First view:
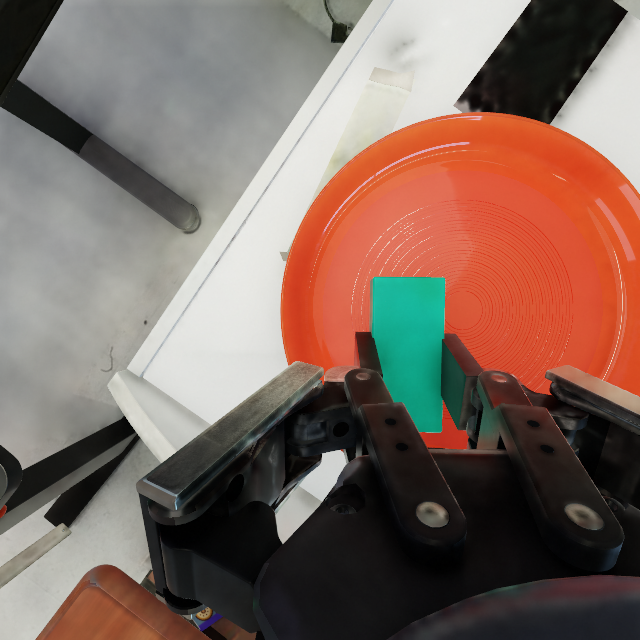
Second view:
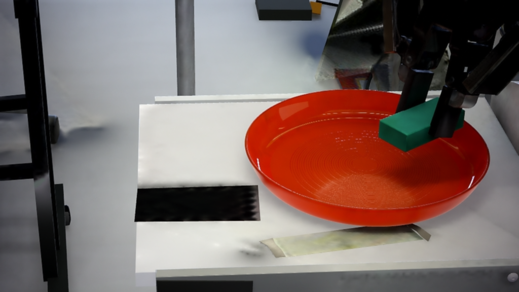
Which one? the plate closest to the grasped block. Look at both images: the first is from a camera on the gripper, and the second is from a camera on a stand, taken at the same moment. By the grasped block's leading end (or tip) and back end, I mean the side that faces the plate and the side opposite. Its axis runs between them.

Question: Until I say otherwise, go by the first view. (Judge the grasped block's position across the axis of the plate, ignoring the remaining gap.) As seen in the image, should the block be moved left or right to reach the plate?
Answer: Right
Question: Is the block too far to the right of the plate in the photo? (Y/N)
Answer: N
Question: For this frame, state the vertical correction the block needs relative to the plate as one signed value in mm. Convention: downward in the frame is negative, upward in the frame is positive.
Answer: +16.8 mm
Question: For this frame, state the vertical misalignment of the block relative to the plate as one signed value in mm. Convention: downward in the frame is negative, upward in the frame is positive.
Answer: -16.8 mm
